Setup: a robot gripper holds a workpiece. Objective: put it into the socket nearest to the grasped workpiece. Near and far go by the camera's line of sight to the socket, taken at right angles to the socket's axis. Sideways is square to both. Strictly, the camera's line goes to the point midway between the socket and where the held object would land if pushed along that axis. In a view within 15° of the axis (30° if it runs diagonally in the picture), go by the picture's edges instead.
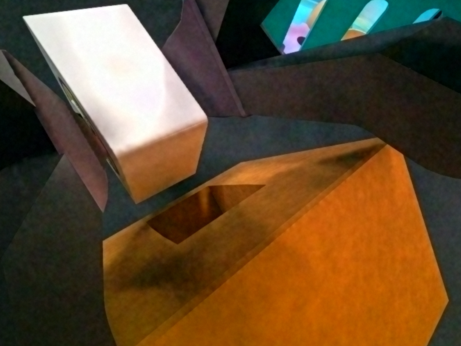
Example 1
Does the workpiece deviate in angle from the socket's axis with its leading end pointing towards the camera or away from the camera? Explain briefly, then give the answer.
If it were straight, the workpiece would be seen about 88° from end-on
It's seen about 109° from end-on
Its back end leans 109 - 88 = 21° away from the camera, so its leading end points towards the camera
Answer: Towards
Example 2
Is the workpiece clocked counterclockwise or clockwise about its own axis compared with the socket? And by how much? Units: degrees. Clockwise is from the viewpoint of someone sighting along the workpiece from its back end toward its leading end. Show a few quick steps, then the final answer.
Across its leading end, its midline runs from [129, 187] to [200, 152]
Matched to the socket, that would run from [128, 187] to [200, 152]
So it's rolled about 1° clockwise
Answer: 1° clockwise
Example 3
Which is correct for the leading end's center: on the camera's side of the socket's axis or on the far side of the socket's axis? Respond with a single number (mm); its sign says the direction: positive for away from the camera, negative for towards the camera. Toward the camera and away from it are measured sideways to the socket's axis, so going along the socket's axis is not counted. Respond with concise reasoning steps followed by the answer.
Leading end at [167, 168], socket at [197, 206]
Gap along the axis ≈ 11.7 mm
Pushed straight in, it lands at [188, 204]
Its miss has a component of 6.1 px away from the camera
Scale that way ≈ 0.71 px/mm
Offset = 6.1 / 0.71 = 8.6 mm
Answer: 8.6
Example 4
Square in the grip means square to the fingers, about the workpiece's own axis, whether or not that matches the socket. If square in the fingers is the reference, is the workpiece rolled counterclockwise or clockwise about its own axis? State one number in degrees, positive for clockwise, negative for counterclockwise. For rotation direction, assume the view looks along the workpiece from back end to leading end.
-4
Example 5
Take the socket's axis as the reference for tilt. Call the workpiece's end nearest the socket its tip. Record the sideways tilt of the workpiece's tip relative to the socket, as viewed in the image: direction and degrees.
Right, 4°
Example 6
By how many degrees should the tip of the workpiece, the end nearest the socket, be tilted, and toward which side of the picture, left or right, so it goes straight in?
4° to the left
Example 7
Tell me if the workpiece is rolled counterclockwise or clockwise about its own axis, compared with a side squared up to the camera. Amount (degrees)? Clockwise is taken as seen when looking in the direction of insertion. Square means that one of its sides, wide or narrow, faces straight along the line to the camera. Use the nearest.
12° counterclockwise
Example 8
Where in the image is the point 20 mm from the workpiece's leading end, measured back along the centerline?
[129, 112]
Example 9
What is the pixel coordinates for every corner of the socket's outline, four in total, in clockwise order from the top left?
[144, 222], [208, 185], [267, 183], [175, 245]
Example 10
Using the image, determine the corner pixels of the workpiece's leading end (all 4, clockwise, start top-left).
[116, 157], [209, 118], [195, 174], [136, 205]
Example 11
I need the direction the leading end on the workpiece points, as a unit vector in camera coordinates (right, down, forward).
[0.58, 0.81, -0.07]
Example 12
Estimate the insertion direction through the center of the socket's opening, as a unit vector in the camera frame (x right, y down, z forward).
[0.41, 0.88, 0.26]
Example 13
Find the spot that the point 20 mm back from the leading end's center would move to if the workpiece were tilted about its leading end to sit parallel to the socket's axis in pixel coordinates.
[127, 100]
